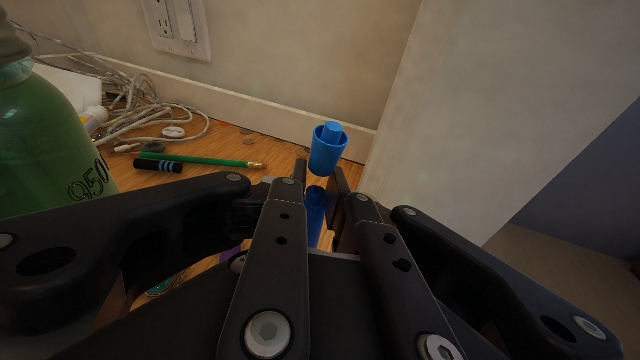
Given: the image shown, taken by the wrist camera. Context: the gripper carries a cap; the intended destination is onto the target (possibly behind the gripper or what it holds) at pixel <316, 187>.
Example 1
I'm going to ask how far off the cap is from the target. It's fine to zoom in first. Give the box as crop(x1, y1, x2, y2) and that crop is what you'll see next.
crop(260, 120, 360, 220)
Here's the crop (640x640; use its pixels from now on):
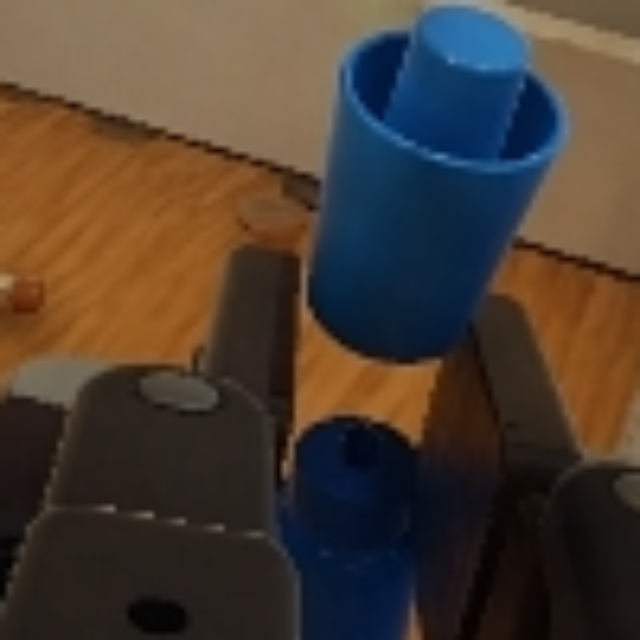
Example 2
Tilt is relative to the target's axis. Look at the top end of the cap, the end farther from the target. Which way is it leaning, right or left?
Right
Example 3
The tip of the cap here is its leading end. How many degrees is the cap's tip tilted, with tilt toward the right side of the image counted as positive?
-6°
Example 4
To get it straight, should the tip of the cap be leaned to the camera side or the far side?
Lean it 7° to the camera side.
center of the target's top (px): (362, 430)
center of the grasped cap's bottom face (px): (386, 306)
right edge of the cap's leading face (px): (467, 328)
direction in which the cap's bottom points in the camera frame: [-0.23, 0.68, 0.69]
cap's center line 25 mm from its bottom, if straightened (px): (437, 36)
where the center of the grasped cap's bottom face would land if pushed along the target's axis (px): (362, 432)
